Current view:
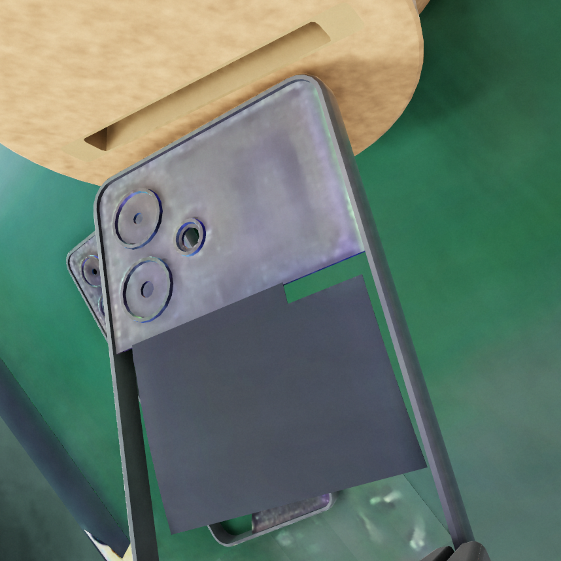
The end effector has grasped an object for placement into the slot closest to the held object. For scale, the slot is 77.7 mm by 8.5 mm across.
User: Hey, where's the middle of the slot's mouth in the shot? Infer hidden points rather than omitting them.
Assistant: (196, 94)

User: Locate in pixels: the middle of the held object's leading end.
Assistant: (200, 133)

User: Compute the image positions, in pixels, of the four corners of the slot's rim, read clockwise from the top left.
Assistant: (81, 140), (314, 19), (332, 40), (105, 152)

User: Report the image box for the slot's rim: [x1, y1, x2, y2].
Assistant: [81, 19, 332, 152]

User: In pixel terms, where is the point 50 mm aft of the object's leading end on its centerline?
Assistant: (238, 307)

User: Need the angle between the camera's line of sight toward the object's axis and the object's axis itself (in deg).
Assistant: 57°

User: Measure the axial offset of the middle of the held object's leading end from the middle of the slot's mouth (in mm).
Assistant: 6.0 mm

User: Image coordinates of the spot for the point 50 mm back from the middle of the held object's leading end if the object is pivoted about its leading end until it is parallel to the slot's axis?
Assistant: (205, 311)

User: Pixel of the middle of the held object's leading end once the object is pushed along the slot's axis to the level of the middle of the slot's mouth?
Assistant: (200, 114)

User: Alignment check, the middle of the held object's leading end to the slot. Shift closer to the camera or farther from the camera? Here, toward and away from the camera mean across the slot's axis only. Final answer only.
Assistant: closer

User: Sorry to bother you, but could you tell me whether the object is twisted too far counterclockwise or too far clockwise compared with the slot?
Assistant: Clockwise

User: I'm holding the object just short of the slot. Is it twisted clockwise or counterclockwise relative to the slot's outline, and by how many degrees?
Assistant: Clockwise, 3 degrees.

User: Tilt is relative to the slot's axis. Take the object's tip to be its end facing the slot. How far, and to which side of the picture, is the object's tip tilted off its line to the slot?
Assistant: 9° to the left

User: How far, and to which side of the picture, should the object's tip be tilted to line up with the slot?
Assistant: 9° to the right
